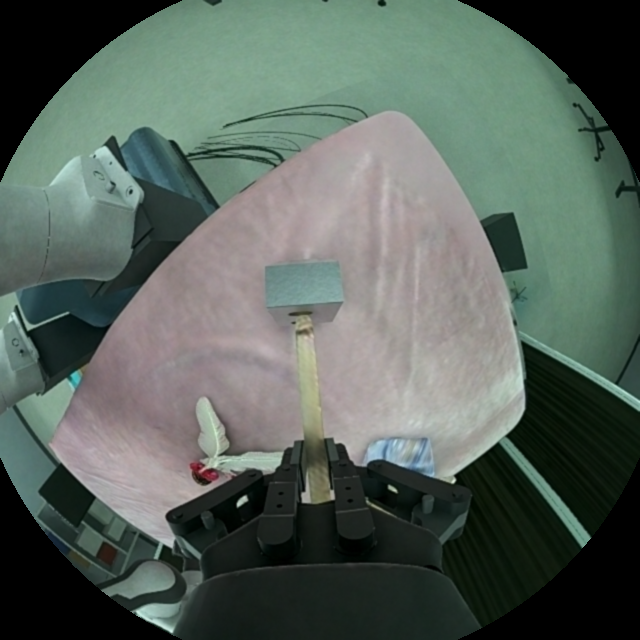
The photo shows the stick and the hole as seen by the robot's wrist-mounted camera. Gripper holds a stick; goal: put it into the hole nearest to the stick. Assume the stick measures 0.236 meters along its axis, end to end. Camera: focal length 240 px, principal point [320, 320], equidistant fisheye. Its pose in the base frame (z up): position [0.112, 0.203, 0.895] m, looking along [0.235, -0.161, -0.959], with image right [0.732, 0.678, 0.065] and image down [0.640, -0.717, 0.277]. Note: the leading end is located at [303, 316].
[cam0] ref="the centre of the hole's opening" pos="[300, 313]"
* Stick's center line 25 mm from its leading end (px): [305, 345]
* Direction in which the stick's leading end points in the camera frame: [-0.10, -0.92, 0.38]
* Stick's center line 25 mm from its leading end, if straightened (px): [305, 346]

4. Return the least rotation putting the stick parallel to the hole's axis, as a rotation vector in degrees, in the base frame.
[8, 8, 0]

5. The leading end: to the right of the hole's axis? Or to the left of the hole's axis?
Right

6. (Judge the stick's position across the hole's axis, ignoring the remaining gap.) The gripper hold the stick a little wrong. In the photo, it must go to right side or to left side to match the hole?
Left side

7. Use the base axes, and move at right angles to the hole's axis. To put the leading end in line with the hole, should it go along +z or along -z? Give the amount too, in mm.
Unclear from this view: somewhere between 12 mm -z and 6 mm +z. A closer look or another angle would help.

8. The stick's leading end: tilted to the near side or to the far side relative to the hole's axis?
Far side

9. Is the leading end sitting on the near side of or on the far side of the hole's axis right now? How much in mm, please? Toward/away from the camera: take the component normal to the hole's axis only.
Hard to tell from this view: somewhere between 9 mm to the near side and 7 mm to the far side. A closer look or another angle would help.
